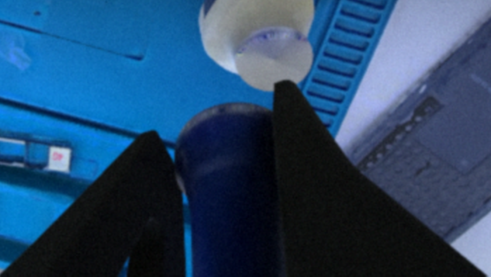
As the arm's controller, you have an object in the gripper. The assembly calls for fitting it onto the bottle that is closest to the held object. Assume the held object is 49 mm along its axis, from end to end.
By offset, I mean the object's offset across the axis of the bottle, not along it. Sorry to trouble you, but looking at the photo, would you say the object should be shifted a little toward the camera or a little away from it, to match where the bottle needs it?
toward
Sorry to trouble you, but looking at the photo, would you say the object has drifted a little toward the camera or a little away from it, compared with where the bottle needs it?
away
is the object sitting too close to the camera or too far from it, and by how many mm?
too far from the camera, 6.6 mm
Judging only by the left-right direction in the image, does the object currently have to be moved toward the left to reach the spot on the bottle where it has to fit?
No
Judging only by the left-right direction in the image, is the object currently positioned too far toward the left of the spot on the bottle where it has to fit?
Yes
